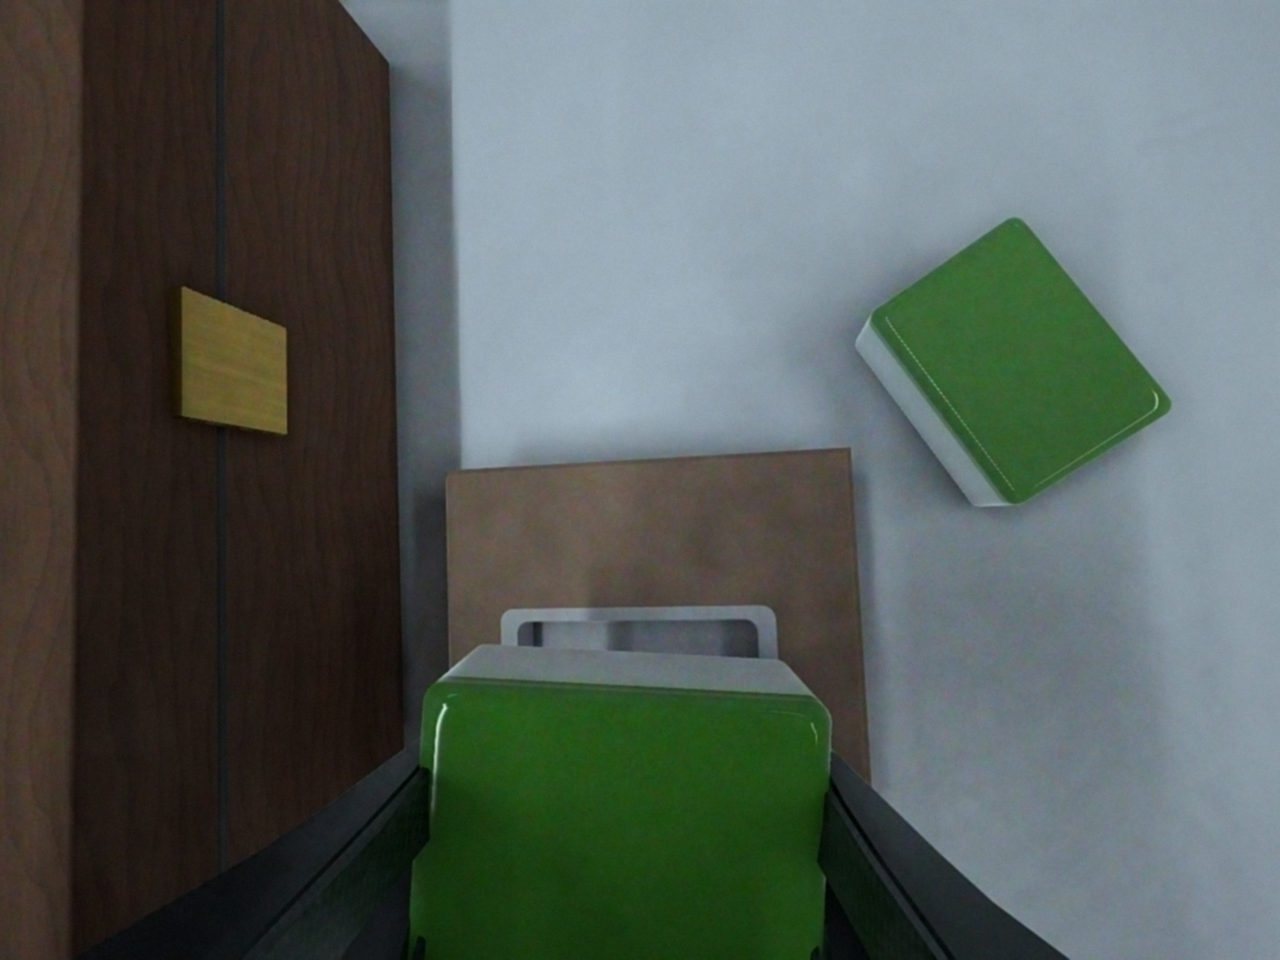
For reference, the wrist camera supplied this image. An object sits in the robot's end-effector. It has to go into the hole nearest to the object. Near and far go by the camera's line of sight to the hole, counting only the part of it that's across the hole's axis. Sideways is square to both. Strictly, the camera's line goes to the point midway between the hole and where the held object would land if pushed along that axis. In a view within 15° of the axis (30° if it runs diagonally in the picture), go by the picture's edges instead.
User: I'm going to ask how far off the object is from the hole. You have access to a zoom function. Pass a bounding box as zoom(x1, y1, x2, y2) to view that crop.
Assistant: zoom(420, 400, 980, 960)
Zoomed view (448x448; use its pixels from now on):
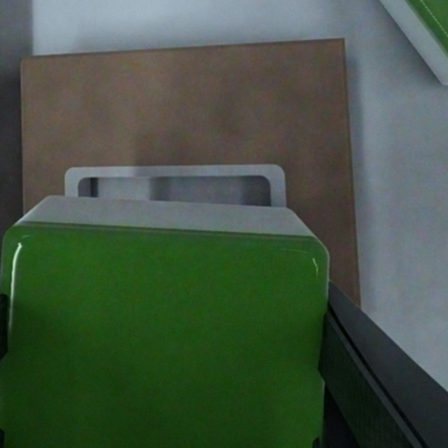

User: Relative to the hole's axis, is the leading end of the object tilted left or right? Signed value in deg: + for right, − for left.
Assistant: -9

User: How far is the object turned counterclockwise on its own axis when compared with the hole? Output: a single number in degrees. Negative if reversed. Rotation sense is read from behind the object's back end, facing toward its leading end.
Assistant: -5

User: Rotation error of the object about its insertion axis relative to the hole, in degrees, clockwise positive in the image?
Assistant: +5

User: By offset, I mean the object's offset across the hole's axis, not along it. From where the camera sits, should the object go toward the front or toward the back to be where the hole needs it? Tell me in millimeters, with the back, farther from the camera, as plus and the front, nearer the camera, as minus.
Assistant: +3.5 mm

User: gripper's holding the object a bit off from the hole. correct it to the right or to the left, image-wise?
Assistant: to the left

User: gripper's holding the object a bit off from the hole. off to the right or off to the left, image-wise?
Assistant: to the right
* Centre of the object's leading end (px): (164, 290)
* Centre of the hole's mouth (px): (173, 248)
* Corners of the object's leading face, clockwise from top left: (45, 193), (293, 206), (285, 389), (33, 375)
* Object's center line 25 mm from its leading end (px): (160, 355)
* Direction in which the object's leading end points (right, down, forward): [0.00, 0.04, 1.00]
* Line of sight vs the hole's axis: 20°
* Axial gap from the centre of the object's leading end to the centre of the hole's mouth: 32.9 mm
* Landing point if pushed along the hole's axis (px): (189, 243)
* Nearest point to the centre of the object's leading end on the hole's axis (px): (143, 296)
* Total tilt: 10°
